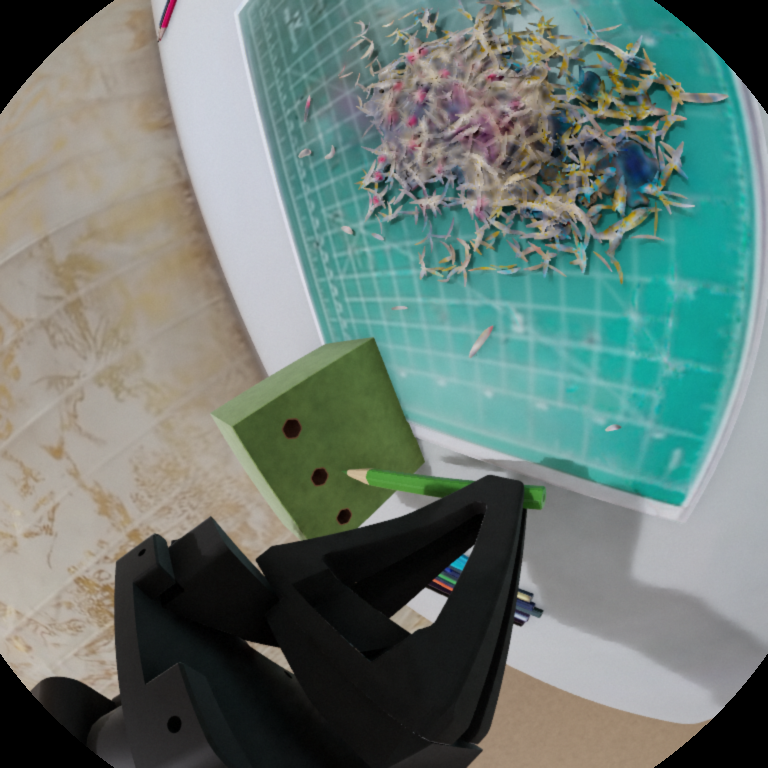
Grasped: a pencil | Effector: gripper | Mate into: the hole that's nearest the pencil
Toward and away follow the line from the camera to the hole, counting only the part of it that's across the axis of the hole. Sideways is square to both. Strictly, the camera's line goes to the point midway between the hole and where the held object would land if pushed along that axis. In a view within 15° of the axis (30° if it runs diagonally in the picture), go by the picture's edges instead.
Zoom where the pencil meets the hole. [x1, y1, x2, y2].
[290, 410, 390, 510]
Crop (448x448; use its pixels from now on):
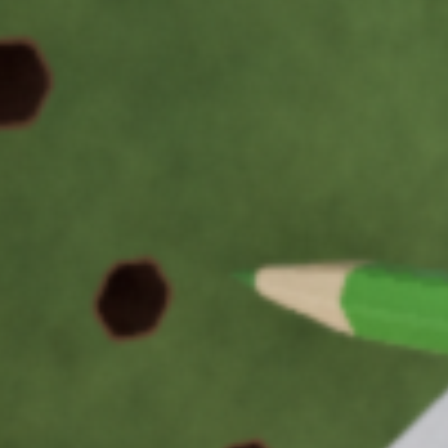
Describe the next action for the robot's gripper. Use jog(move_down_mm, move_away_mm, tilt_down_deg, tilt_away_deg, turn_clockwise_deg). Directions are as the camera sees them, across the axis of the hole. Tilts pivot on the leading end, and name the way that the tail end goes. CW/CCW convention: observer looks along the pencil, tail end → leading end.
jog(7.3, -4.9, 9, -4, 0)
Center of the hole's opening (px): (133, 299)
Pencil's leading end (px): (232, 274)
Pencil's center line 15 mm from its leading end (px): (330, 292)
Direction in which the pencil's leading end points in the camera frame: [-0.75, 0.06, 0.65]
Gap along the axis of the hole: 8.1 mm
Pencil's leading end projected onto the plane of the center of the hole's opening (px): (193, 256)
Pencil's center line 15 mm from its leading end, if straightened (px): (315, 308)
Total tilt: 9°
